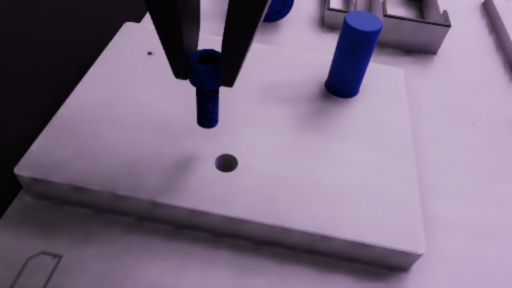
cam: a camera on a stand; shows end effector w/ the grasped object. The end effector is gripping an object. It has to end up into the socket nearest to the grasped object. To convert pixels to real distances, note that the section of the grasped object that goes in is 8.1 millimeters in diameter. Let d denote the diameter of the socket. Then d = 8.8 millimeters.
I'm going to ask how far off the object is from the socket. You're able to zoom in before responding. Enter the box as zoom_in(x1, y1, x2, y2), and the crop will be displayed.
zoom_in(110, 20, 290, 200)
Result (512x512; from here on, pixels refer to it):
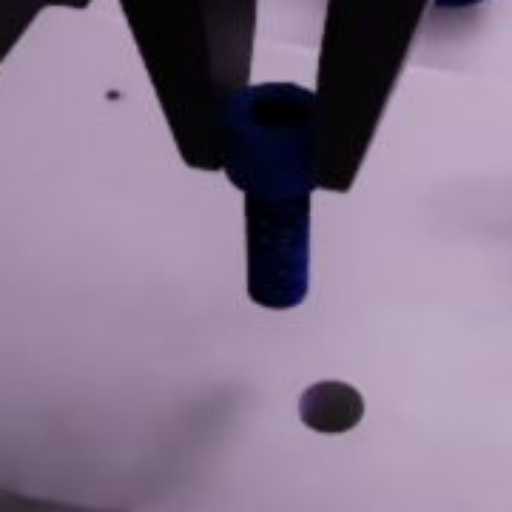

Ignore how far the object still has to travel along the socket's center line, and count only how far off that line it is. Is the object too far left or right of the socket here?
left

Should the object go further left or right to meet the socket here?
right

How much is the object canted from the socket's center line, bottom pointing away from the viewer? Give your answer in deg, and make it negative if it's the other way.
-3

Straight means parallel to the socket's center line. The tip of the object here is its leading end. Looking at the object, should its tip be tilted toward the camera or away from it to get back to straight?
away

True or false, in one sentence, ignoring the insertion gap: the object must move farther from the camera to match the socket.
False, it must not move farther from the camera.

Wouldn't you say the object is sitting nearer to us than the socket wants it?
No
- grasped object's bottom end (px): x=278, y=291
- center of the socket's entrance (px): x=330, y=406
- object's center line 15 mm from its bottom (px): x=277, y=202
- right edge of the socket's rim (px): x=363, y=406
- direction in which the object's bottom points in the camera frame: [-0.09, 0.68, 0.72]
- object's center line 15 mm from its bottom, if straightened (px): x=275, y=206
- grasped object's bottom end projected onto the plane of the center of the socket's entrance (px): x=280, y=350
